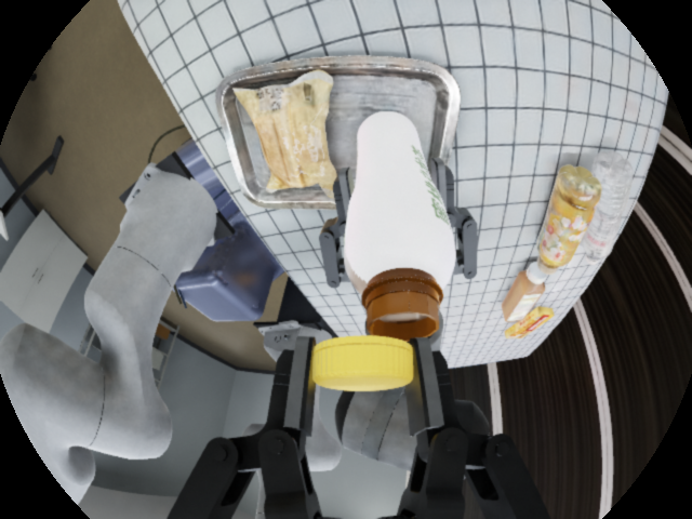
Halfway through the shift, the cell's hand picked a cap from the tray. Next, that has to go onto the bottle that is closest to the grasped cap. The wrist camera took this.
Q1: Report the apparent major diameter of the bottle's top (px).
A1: 73

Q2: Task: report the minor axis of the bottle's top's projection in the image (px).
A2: 29

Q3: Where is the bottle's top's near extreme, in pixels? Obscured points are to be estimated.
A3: (406, 312)

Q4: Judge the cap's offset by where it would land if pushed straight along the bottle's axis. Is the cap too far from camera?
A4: No

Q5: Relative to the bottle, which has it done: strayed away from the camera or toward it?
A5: toward

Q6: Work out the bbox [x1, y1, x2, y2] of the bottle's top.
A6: [366, 312, 439, 341]

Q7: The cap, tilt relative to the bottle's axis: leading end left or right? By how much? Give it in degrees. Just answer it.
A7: 3° left

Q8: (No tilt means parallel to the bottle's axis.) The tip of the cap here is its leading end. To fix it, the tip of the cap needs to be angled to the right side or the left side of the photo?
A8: It needs to be angled to the right side.

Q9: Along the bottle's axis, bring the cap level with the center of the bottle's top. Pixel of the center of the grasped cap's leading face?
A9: (364, 319)

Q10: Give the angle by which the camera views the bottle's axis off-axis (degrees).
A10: 66

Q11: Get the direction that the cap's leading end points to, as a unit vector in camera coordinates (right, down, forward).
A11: [0.03, -0.79, 0.61]

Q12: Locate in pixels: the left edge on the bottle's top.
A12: (366, 329)

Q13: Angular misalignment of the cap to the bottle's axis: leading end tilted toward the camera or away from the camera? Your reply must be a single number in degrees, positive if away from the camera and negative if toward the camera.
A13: -2

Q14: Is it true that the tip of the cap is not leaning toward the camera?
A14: No

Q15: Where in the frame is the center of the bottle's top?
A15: (403, 328)

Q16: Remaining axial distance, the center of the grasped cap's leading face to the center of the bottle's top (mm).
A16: 14.7 mm

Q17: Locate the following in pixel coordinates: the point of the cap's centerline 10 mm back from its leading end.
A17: (362, 375)

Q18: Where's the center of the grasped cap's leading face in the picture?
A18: (362, 351)
